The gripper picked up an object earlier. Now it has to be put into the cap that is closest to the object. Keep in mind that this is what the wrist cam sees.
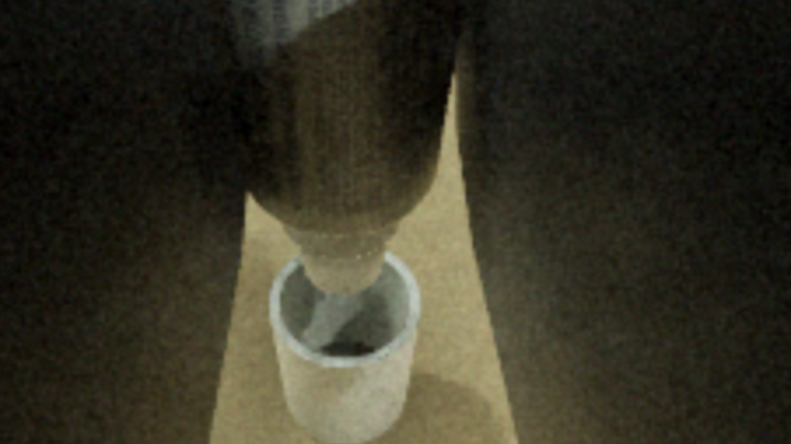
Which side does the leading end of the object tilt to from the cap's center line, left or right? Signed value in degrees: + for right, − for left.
0.8
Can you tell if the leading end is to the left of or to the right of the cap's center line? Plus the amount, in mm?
Left, 0.3 mm
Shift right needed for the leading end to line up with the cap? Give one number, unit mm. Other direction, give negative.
0.3
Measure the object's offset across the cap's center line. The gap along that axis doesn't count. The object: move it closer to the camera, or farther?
Farther
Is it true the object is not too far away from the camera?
Yes
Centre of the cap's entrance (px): [345, 301]
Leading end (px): [342, 267]
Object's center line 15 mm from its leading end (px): [341, 163]
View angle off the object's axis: 33.6°
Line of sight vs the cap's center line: 33.2°
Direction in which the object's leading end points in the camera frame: [-0.04, 0.56, 0.83]
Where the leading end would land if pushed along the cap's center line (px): [342, 316]
